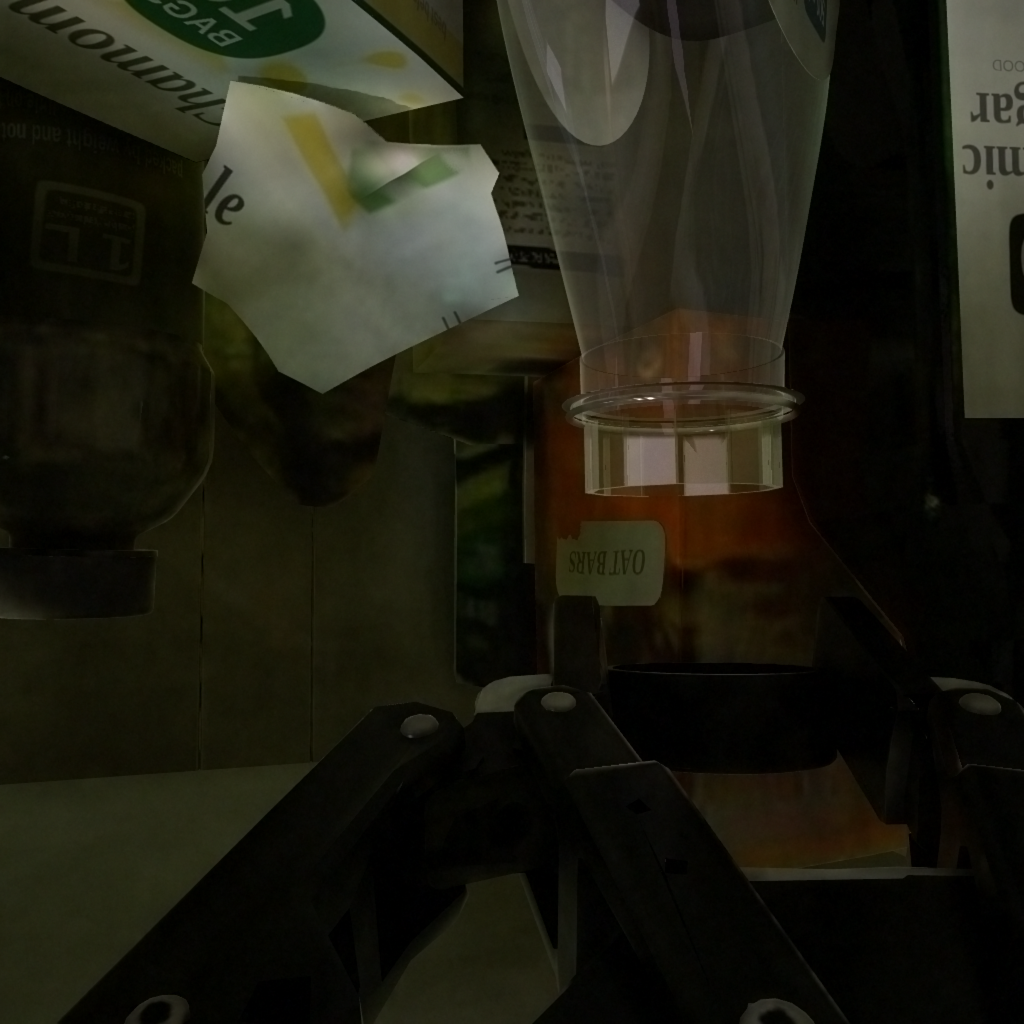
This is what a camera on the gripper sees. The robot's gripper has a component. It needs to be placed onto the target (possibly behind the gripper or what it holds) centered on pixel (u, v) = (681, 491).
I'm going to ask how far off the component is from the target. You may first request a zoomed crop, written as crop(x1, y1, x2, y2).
crop(530, 440, 930, 840)
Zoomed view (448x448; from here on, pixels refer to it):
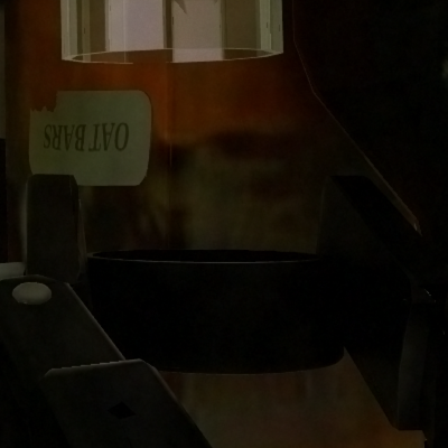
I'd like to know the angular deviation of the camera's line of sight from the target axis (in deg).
86°
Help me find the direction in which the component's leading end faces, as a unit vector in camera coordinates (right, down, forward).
[-0.02, -0.99, 0.11]
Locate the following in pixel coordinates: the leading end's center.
[204, 253]
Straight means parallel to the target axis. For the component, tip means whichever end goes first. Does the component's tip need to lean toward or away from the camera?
It needs to lean toward the camera.
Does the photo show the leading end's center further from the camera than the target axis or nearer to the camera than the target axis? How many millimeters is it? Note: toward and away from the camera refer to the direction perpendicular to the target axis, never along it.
Unclear from this view: somewhere between 1.0 mm nearer and 10.0 mm further. I'd look again from closer, or from another side.
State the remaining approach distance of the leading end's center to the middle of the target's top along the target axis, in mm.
30.2 mm
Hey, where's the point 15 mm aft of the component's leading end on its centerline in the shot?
[208, 352]
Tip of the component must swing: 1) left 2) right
2
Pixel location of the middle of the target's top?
[169, 57]
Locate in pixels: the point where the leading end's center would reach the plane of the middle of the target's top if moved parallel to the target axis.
[202, 58]
